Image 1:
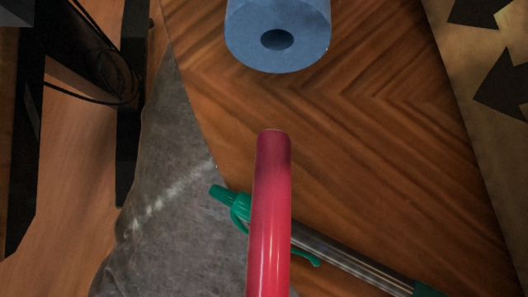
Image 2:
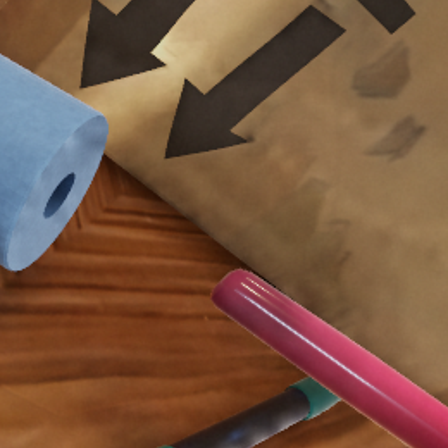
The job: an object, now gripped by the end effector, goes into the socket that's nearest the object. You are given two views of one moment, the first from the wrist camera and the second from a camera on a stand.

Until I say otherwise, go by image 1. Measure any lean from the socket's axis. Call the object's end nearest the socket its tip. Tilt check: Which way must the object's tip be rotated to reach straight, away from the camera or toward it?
The tip must be rotated 5° away from the camera.
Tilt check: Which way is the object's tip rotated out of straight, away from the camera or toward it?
The tip is rotated 5° toward the camera.
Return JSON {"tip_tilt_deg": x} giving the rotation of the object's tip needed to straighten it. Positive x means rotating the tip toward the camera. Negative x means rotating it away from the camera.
{"tip_tilt_deg": -5}
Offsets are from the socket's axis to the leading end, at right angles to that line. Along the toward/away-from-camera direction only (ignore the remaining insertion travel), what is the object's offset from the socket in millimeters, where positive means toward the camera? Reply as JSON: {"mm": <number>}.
{"mm": 2}
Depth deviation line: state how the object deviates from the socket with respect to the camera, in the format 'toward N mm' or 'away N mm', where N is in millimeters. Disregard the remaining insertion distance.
toward 2 mm
